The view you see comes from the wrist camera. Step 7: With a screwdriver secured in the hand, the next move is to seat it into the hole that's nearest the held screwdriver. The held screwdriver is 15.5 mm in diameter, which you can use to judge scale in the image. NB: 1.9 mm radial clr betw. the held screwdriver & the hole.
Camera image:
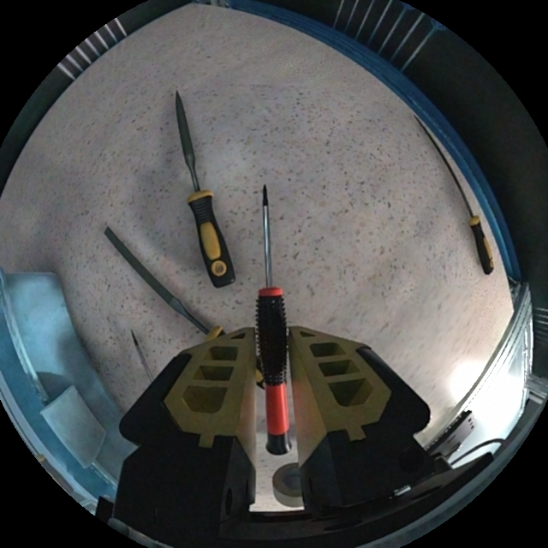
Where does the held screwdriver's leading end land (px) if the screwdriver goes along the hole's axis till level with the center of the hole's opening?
x=280, y=474
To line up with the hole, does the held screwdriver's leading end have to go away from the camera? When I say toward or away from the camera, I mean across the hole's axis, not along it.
no
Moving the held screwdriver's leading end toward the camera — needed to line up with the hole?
yes
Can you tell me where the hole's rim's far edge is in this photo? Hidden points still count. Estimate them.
x=295, y=468
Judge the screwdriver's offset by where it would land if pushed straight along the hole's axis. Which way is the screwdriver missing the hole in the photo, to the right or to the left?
It's missing it to the left.
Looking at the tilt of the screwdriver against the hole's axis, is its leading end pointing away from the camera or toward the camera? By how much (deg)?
4° toward
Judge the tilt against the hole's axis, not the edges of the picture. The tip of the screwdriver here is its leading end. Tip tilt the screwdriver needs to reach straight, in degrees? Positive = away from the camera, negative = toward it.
+4°
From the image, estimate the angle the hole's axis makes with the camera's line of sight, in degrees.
30
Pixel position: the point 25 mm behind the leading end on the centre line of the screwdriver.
x=276, y=417
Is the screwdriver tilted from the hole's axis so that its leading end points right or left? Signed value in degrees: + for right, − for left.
1
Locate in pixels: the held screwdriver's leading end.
x=278, y=447
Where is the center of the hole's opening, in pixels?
x=296, y=478
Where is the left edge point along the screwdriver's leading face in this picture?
x=265, y=447
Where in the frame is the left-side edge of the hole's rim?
x=281, y=479
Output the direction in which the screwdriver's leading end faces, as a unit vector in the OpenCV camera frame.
[0.05, 1.00, -0.02]
